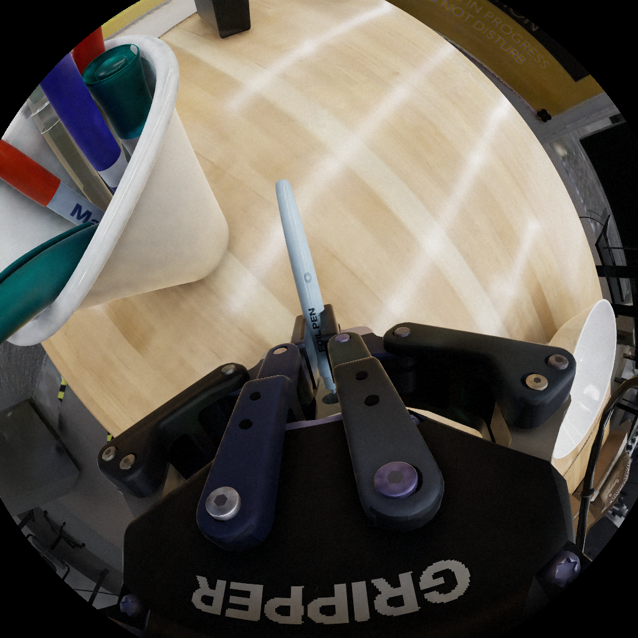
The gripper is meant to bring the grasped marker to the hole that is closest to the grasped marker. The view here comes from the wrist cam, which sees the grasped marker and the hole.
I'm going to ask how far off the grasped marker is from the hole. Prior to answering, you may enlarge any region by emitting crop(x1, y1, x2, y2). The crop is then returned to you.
crop(270, 320, 390, 440)
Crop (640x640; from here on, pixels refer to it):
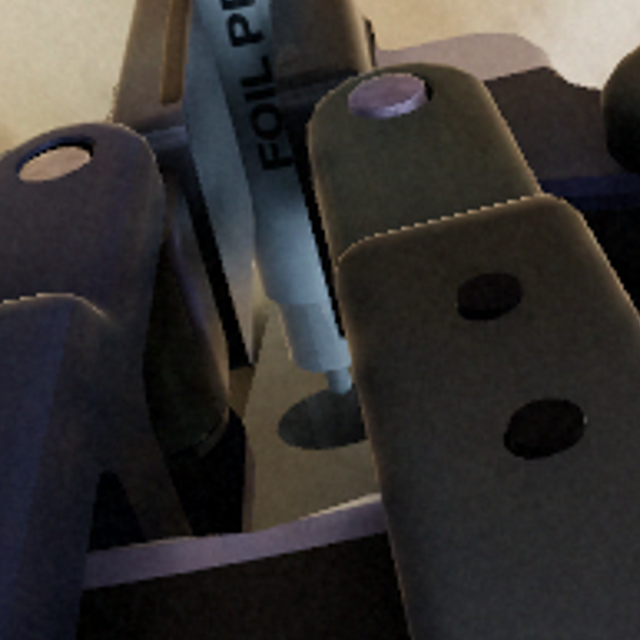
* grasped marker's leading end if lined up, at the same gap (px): (332, 379)
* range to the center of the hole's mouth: 14.6 cm
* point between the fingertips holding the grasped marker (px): (259, 45)
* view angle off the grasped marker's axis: 54°
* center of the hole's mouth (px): (342, 414)
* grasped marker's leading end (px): (341, 392)
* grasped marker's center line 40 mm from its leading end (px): (254, 41)
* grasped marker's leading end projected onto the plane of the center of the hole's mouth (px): (351, 427)
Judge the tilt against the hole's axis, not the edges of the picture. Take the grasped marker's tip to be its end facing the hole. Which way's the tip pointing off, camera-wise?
Away from the camera.
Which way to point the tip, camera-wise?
Toward the camera.
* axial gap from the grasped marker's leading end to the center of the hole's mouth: 4.4 mm
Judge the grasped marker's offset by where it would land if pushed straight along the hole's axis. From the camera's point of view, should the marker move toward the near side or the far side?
Toward the far side.
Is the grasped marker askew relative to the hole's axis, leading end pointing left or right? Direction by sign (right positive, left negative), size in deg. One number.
-1
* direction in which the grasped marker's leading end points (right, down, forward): [0.22, 0.92, 0.33]
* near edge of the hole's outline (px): (350, 445)
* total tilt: 10°
